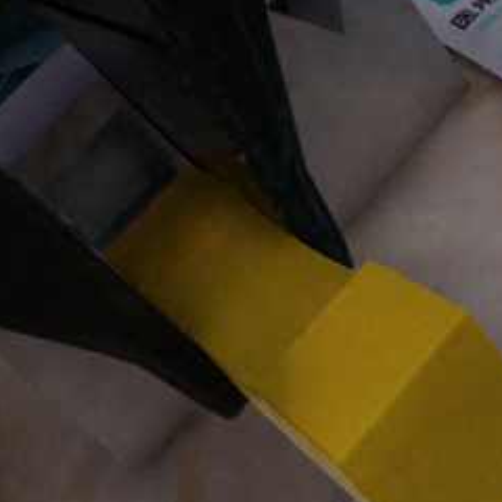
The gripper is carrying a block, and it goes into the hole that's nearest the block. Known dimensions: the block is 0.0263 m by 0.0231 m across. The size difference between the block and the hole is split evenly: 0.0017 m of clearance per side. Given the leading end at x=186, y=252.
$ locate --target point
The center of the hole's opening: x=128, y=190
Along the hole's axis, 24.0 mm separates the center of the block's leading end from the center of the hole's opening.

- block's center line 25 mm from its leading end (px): x=249, y=298
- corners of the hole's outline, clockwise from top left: x=128, y=97, x=211, y=189, x=129, y=280, x=38, y=190
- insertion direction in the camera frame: [-0.41, -0.13, 0.90]
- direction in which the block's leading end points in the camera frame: [-0.39, -0.11, 0.91]
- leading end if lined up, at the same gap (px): x=176, y=223
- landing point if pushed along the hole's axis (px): x=137, y=216
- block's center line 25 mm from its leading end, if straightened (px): x=251, y=301
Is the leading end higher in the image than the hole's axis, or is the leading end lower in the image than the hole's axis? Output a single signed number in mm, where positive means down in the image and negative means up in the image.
6.0
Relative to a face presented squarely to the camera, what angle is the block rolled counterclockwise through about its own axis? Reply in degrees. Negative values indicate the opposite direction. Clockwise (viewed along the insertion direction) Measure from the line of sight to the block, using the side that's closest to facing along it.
-10
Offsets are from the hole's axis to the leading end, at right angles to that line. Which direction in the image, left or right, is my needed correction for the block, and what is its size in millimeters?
Left, 2.0 mm
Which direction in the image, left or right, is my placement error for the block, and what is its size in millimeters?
Right, 2.0 mm
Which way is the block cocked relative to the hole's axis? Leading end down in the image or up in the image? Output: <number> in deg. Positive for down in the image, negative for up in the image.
1
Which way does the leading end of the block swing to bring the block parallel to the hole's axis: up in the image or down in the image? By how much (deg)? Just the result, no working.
up, 1°
